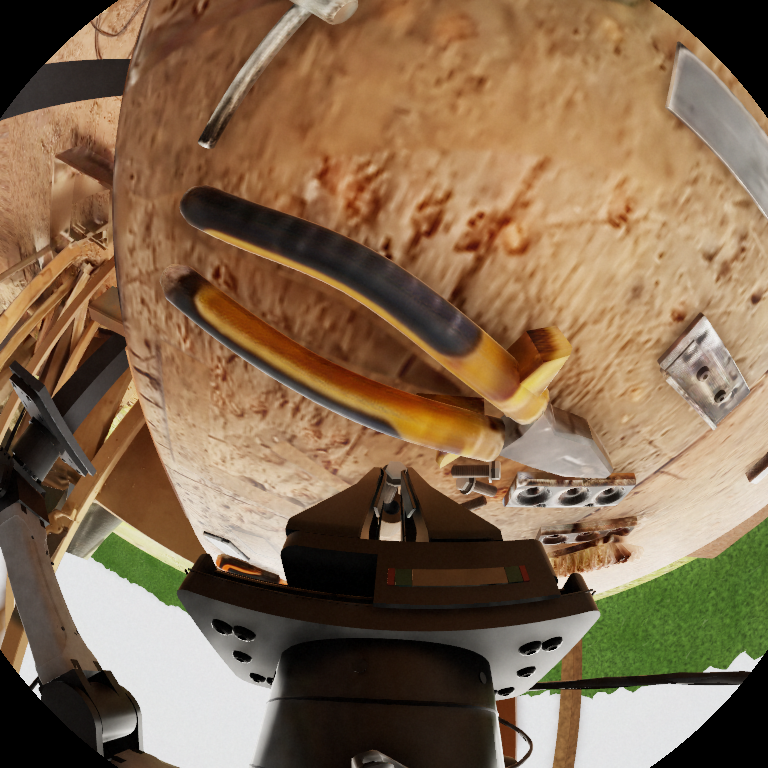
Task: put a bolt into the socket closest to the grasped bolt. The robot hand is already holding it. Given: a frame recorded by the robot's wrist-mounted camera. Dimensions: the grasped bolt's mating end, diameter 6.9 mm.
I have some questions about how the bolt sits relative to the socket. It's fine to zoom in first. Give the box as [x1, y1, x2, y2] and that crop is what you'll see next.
[340, 450, 440, 550]
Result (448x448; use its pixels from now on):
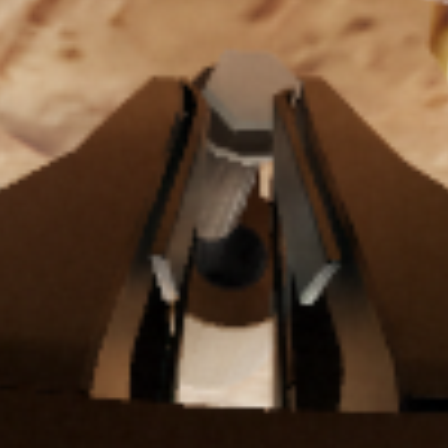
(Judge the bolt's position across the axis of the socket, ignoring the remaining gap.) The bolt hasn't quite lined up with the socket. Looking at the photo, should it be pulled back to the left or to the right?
It should be pulled back to the right.
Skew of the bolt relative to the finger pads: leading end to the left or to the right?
Left
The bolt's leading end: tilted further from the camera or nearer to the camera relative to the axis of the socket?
Nearer
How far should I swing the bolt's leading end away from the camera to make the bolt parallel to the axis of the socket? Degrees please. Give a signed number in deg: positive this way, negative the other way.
8.0
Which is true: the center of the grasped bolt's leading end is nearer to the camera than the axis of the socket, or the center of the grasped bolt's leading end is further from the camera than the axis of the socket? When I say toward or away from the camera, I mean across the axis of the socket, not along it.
Further
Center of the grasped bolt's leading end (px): (207, 218)
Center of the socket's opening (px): (230, 255)
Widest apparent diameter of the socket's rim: 71 px
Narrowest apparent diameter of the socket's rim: 61 px
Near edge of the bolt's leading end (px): (199, 240)
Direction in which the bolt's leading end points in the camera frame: [-0.19, 0.80, 0.57]
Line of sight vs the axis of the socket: 26.4 degrees
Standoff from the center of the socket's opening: 3.3 mm
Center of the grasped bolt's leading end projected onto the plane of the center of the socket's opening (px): (203, 229)
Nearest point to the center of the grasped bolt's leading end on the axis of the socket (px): (234, 244)
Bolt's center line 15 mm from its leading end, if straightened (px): (227, 158)
